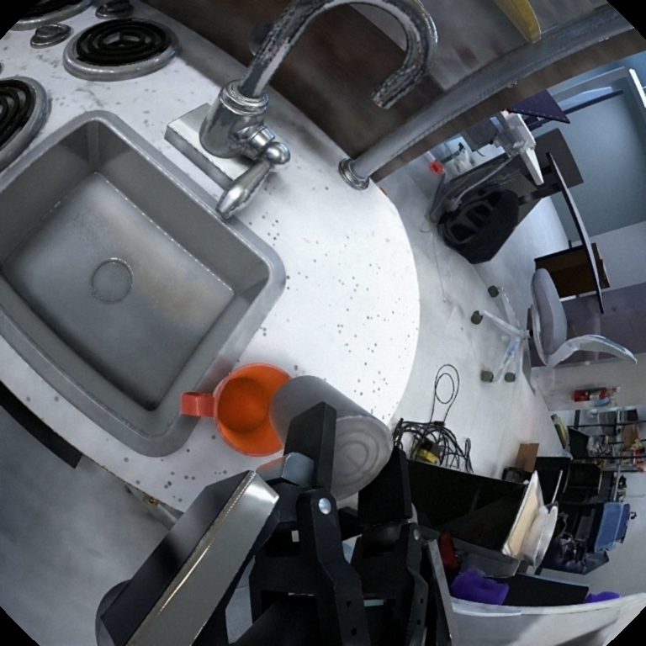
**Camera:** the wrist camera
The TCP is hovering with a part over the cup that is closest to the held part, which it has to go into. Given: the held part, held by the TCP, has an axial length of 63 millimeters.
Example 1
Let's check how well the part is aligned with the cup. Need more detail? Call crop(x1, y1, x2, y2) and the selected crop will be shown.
crop(180, 320, 450, 590)
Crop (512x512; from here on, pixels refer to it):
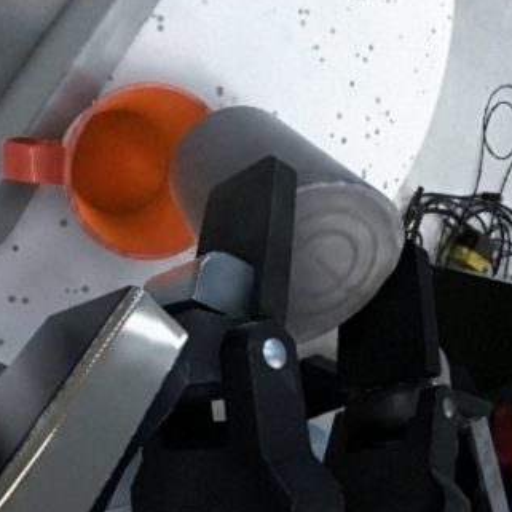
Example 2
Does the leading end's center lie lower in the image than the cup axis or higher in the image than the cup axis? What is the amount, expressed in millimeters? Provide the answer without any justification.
6.5 mm higher
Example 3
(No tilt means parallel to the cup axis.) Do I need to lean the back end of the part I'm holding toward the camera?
No.
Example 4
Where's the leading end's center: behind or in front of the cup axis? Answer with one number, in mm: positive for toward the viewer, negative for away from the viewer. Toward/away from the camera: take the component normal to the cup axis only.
-20.7
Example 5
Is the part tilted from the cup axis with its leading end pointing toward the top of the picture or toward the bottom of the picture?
Up
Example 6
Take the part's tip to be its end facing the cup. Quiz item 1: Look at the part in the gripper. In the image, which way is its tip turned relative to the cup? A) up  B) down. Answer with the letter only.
A
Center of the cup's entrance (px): [154, 172]
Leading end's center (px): [234, 170]
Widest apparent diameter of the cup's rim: 166 px
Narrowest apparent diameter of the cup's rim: 155 px
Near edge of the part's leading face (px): [171, 153]
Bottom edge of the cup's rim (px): [136, 254]
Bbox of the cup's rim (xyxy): [71, 89, 227, 254]
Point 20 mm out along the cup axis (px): [180, 180]
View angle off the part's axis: 29°
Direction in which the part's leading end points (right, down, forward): [-0.38, -0.11, 0.92]
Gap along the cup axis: 13.8 mm
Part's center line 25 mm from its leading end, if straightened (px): [280, 178]
